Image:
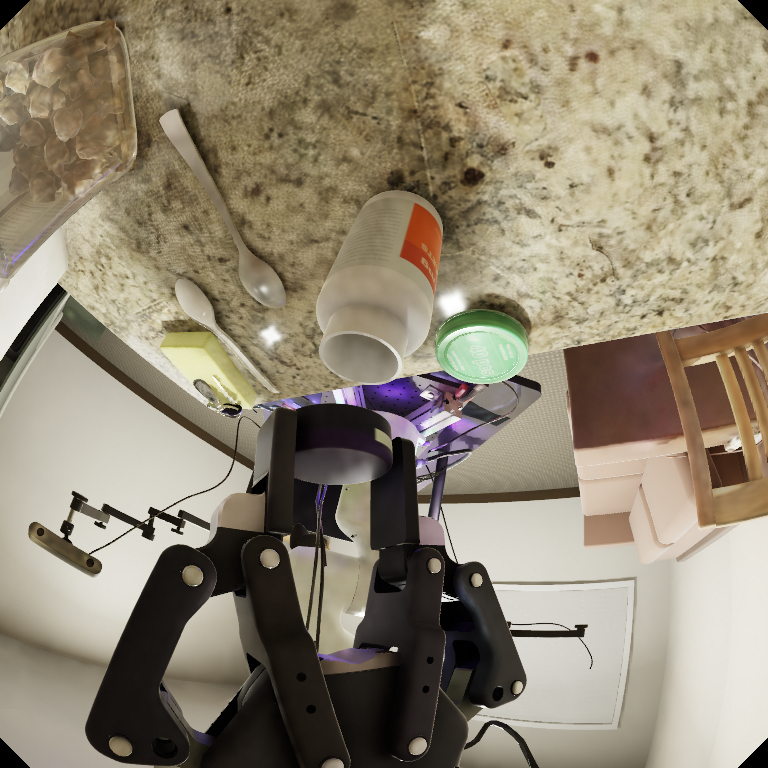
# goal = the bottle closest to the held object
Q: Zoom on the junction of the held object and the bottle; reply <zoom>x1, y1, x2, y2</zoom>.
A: <zoom>240, 280, 480, 520</zoom>
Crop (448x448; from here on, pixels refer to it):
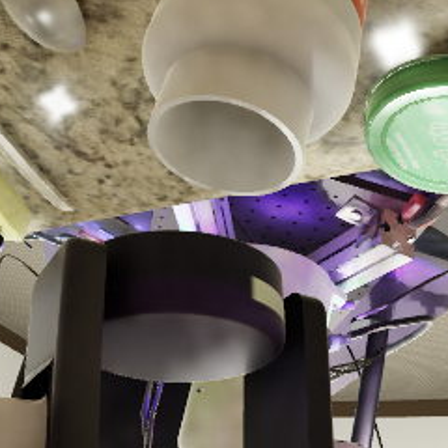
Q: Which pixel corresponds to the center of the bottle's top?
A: (223, 149)
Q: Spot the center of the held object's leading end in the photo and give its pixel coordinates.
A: (176, 281)
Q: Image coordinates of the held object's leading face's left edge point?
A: (72, 272)
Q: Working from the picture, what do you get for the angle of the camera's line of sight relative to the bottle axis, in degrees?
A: 54 degrees
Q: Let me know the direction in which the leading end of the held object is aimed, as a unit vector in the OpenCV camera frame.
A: [-0.04, -0.84, 0.55]
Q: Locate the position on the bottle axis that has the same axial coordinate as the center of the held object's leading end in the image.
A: (186, 280)
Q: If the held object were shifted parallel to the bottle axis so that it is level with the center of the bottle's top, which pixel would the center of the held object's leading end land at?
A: (214, 152)
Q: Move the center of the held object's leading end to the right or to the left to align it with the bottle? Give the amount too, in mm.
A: right, 1.7 mm
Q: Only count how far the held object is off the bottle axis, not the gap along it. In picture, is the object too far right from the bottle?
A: No
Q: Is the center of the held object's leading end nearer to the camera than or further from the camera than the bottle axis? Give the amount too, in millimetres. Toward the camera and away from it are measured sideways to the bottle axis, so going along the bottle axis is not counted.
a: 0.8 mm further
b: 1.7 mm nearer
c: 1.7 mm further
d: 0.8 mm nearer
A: c
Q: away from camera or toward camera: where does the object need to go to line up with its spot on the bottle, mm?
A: toward camera, 1.7 mm
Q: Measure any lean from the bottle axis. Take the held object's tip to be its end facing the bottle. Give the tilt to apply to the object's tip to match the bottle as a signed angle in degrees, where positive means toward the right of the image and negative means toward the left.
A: +13°
